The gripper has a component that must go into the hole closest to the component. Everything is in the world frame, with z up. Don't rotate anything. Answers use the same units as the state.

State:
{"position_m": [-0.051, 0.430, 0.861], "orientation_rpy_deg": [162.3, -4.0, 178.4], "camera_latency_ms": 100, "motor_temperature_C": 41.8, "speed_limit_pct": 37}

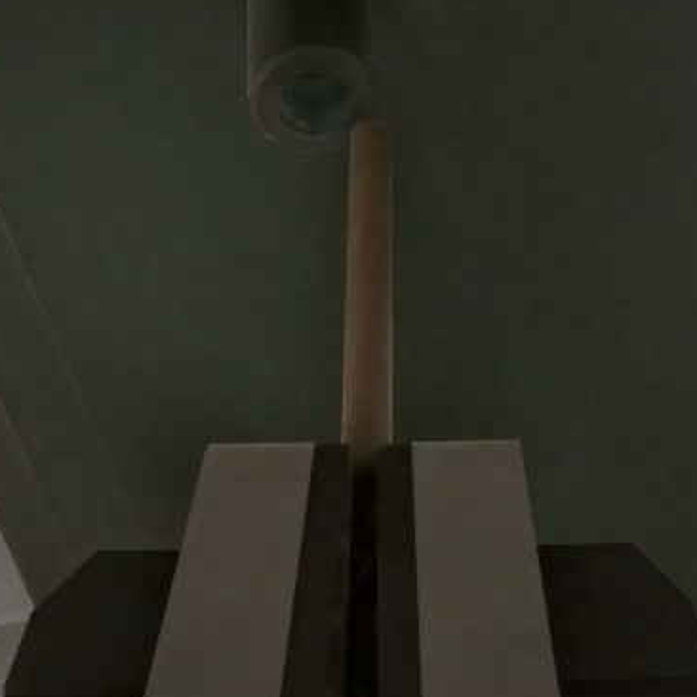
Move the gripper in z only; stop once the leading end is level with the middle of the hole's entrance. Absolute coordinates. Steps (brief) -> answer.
Now at [-0.051, 0.430, 0.861]
Move by [0.000, 0.000, -0.002]
x: -0.051 + 0.000 = -0.051
y: 0.430 + 0.000 = 0.430
z: 0.861 - 0.002 = 0.859
Answer: [-0.051, 0.430, 0.859]
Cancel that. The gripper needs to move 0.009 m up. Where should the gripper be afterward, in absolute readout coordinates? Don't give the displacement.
[-0.051, 0.430, 0.870]
